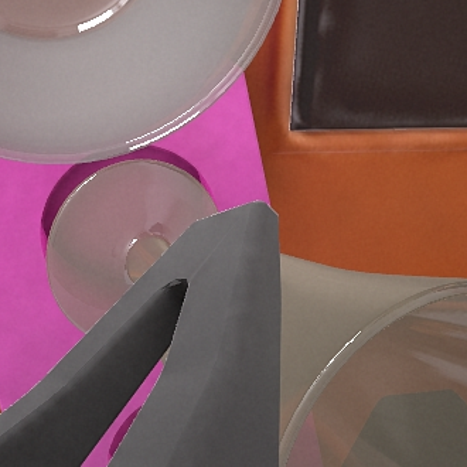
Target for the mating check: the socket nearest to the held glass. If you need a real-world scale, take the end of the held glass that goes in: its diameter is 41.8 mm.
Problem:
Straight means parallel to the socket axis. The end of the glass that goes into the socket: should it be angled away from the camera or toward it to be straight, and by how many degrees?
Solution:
Toward the camera, 4°

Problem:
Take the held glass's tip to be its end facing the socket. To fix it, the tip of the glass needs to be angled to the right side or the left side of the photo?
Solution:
It needs to be angled to the right side.

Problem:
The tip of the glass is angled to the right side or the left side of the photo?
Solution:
It is angled to the left side.
